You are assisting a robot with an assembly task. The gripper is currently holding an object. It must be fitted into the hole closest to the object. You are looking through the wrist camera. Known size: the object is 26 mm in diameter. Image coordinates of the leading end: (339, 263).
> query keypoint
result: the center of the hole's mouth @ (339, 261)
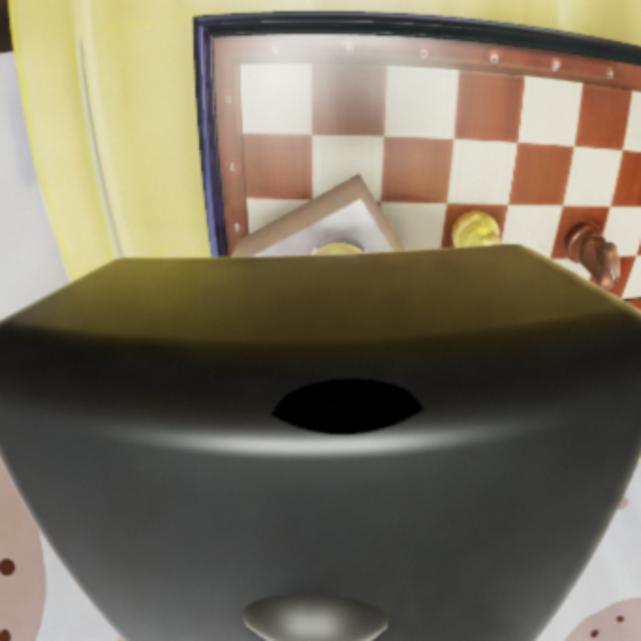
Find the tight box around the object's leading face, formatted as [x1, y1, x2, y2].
[310, 242, 367, 283]
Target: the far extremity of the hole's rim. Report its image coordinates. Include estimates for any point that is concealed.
(338, 285)
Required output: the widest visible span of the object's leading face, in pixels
57 px
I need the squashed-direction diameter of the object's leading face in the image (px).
42 px
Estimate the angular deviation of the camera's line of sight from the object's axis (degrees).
43°
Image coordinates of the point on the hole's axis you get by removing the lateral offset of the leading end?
(339, 275)
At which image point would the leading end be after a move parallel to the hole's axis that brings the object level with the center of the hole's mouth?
(339, 250)
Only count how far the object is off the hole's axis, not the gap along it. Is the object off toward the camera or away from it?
toward
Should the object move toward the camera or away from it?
away
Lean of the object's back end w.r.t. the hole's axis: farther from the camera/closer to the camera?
farther
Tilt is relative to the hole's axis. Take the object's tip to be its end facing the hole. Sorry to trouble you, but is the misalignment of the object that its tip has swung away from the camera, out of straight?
No
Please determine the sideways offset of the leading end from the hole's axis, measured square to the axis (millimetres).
6.0 mm
